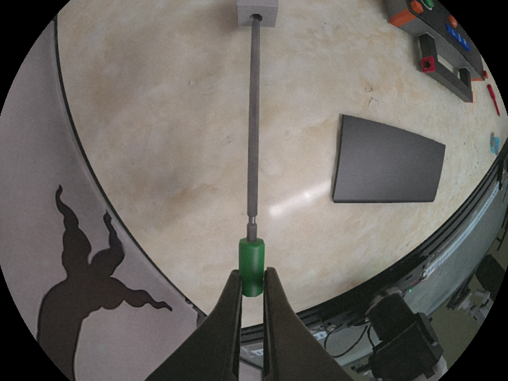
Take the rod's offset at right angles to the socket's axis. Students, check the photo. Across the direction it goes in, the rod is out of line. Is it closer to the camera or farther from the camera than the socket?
Closer
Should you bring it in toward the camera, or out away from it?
Out away from it
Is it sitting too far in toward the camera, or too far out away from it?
Too far in toward the camera
